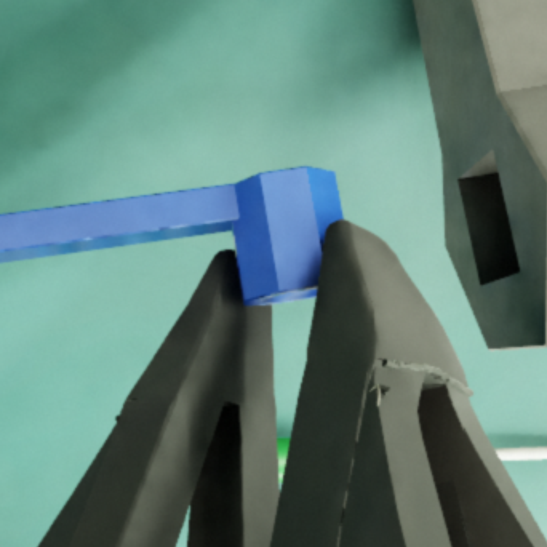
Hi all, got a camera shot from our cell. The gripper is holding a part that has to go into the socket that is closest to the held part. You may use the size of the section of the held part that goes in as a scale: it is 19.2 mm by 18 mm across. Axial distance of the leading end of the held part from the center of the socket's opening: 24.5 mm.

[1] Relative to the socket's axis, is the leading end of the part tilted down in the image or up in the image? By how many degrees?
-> 0 deg

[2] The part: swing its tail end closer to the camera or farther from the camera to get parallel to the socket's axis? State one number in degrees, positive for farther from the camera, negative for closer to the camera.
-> 1

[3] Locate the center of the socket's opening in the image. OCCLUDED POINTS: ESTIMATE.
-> [486, 221]

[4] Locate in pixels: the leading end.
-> [341, 231]

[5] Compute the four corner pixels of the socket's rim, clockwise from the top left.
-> [457, 179], [493, 148], [520, 272], [480, 285]

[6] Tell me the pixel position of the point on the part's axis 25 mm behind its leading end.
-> [193, 253]

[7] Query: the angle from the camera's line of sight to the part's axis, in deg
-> 80

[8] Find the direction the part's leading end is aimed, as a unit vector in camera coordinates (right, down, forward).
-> [0.99, -0.15, 0.06]

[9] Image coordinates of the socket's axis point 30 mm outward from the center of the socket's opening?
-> [311, 250]

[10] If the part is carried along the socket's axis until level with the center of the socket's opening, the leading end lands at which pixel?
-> [483, 208]

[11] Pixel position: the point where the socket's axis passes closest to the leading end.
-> [344, 244]

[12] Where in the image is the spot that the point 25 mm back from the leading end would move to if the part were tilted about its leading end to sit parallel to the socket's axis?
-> [193, 254]
